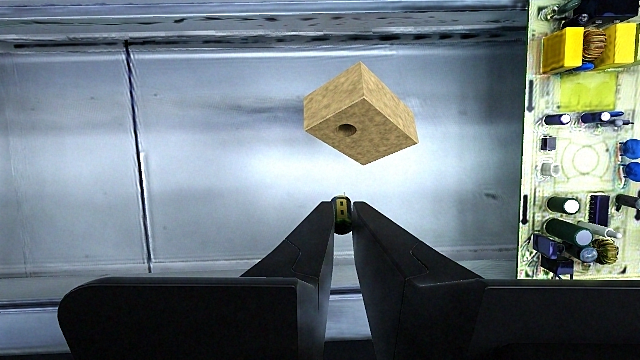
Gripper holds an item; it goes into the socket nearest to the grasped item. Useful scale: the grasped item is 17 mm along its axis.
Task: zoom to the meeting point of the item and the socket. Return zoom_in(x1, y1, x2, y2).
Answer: zoom_in(240, 110, 450, 320)
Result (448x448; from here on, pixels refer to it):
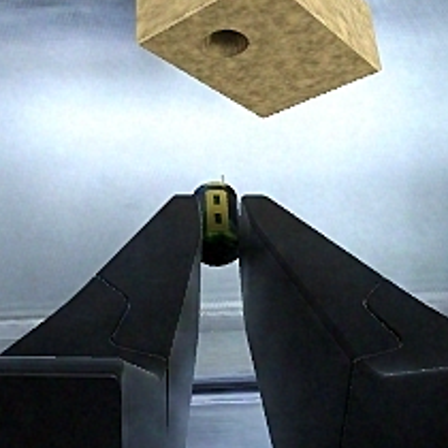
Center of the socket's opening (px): (224, 44)
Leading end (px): (213, 182)
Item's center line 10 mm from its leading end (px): (215, 220)
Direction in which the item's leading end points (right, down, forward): [0.01, -0.61, 0.79]
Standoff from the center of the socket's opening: 31 mm
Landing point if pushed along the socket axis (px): (205, 45)
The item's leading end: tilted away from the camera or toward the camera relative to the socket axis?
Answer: Away
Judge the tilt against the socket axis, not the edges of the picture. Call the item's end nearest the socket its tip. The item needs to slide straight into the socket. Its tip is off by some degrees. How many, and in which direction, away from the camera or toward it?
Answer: 26 degrees, away from the camera.
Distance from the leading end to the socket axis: 4 mm
